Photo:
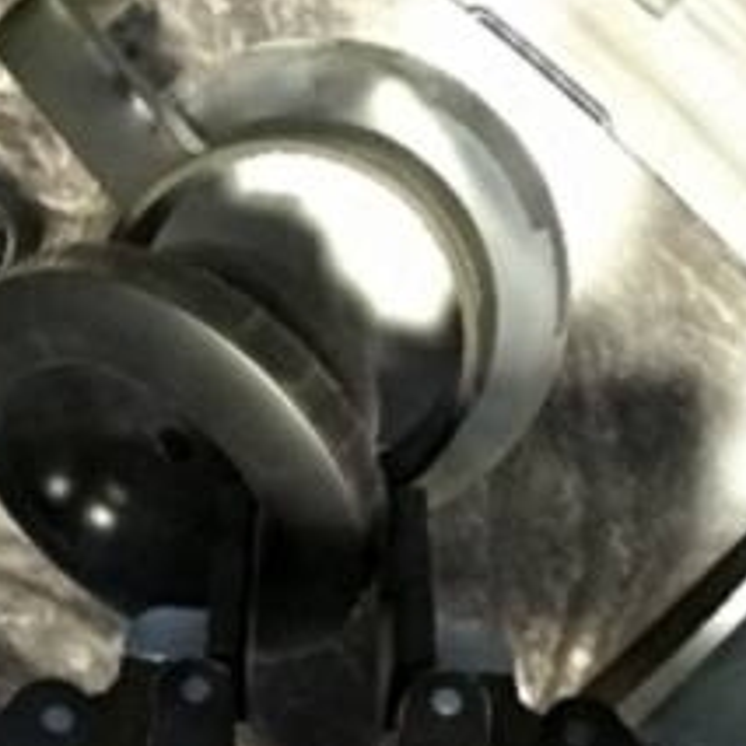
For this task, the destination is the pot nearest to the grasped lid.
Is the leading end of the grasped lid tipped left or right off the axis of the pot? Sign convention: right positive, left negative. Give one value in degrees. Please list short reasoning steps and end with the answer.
Leading end at (239, 373)
30 mm back along its center line: (163, 459)
If it were straight, that would be at (205, 414)
The difference has a component of 49.1 px left
At about 5.19 px/mm, that's 49.1 / 5.19 = 9.5 mm
Its back end leans asin(9.5 / 30) = 18° that way, so its leading end points right
So: 18
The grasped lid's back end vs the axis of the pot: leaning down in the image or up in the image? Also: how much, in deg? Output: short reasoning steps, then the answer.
Leading end at (239, 373)
30 mm back along its center line: (163, 459)
If it were straight, that would be at (205, 414)
The difference has a component of 54.0 px down in the image
At about 5.12 px/mm, that's 54.0 / 5.12 = 10.5 mm
Its back end leans asin(10.5 / 30) = 20° that way, so its leading end points up in the image
So: down, 20°
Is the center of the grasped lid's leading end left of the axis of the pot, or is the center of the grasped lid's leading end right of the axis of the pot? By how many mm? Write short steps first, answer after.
Leading end at (239, 373), pot at (275, 342)
Gap along the axis ≈ 33.7 mm
Pushed straight in, it lands at (268, 340)
Its miss has a component of 7.7 px left
Scale that way ≈ 4.01 px/mm
Offset = 7.7 / 4.01 = 1.9 mm
So: left, 1.9 mm
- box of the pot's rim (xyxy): [99, 155, 463, 515]
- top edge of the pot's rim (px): (275, 152)
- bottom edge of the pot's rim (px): (276, 516)
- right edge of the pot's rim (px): (465, 349)
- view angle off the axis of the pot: 16°
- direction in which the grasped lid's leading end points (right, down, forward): [0.45, -0.55, 0.71]
